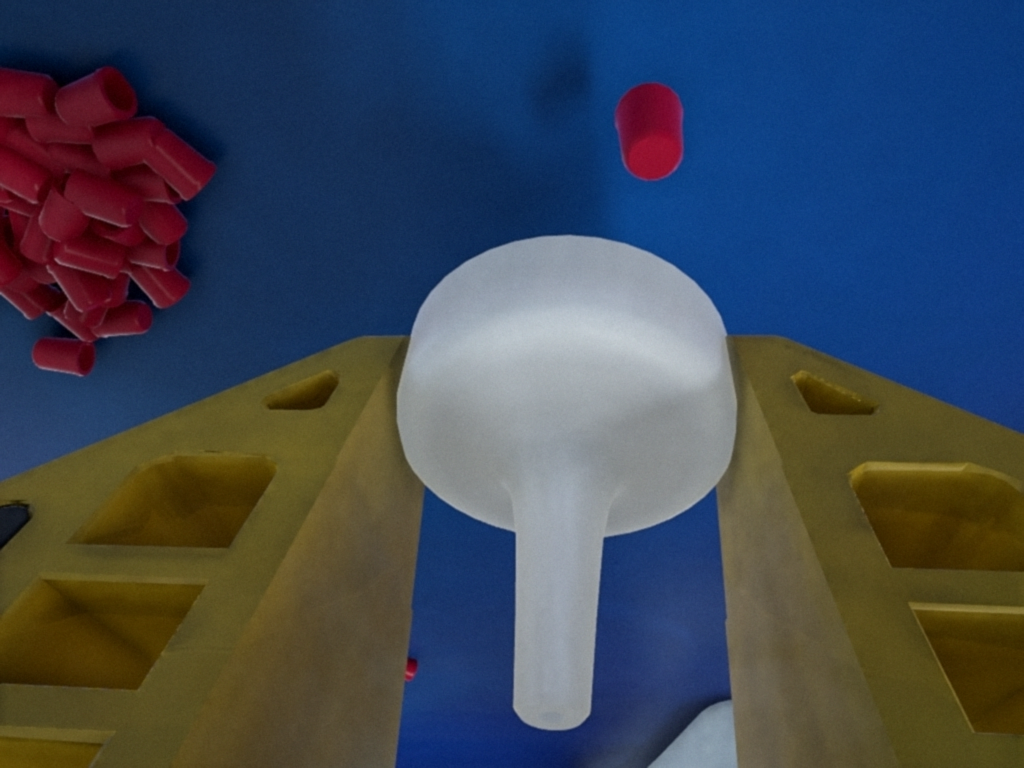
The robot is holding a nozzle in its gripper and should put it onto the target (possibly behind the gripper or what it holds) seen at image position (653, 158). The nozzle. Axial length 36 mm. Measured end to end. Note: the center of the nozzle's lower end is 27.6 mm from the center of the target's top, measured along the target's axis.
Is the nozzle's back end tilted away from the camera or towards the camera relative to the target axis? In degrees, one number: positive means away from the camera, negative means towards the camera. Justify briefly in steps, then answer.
Leading end at (567, 364)
30 mm back along its center line: (554, 638)
If it were straight, that would be at (561, 644)
The difference has a component of 6.3 px towards the camera
At about 5.79 px/mm, that's 6.3 / 5.79 = 1.1 mm
Its back end leans asin(1.1 / 30) = 2° that way, so its leading end points away from the camera
Answer: -2

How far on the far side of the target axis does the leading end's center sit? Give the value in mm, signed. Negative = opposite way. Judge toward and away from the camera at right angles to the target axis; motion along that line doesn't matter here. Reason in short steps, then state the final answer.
Leading end at (567, 364), target at (653, 158)
Gap along the axis ≈ 27.6 mm
Pushed straight on, it lands at (570, 206)
Its miss has a component of 41.4 px away from the camera
Scale that way ≈ 7.01 px/mm
Offset = 41.4 / 7.01 = 5.9 mm
Answer: 5.9
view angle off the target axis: 32°
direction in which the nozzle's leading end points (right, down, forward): [0.08, -0.71, 0.70]
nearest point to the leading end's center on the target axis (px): (669, 317)
